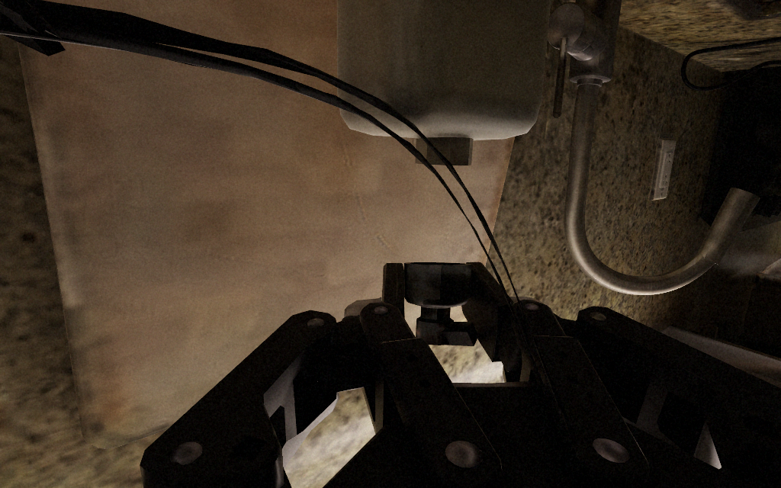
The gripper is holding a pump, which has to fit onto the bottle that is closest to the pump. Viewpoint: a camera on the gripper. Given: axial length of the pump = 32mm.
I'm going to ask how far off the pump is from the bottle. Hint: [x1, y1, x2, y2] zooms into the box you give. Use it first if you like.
[330, 150, 590, 410]
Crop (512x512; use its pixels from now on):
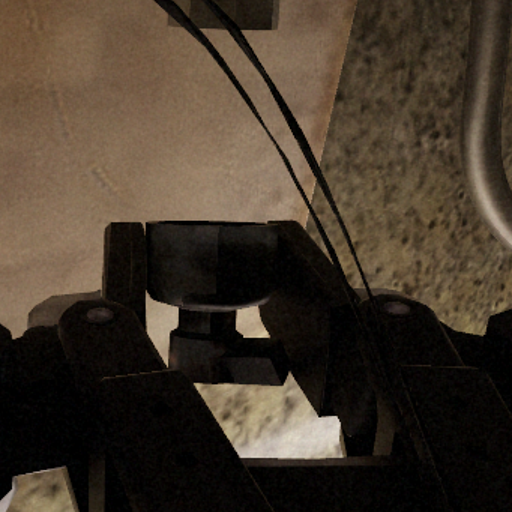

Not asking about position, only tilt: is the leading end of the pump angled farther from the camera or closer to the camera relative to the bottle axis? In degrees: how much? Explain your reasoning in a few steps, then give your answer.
Leading end at (211, 220)
30 mm back along its center line: (204, 374)
If it were straight, that would be at (202, 363)
The difference has a component of 12.7 px closer to the camera
At about 2.17 px/mm, that's 12.7 / 2.17 = 5.9 mm
Its tail end leans asin(5.9 / 30) = 11° that way, so its leading end points farther from the camera
Final answer: farther, 11°

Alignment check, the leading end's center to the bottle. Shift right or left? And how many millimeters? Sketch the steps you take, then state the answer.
Leading end at (211, 220), bottle at (222, 27)
Gap along the axis ≈ 37.0 mm
Pushed straight on, it lands at (222, 26)
Its miss has a component of 0.1 px left
Scale that way ≈ 5.55 px/mm
Offset = 0.1 / 5.55 = 0.0 mm
Final answer: 0.0 mm

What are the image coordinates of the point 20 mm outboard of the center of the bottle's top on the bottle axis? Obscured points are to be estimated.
(216, 138)

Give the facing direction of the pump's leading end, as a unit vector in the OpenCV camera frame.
[0.04, -1.00, -0.03]

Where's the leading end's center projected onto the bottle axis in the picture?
(211, 227)

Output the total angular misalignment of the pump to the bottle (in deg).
11°
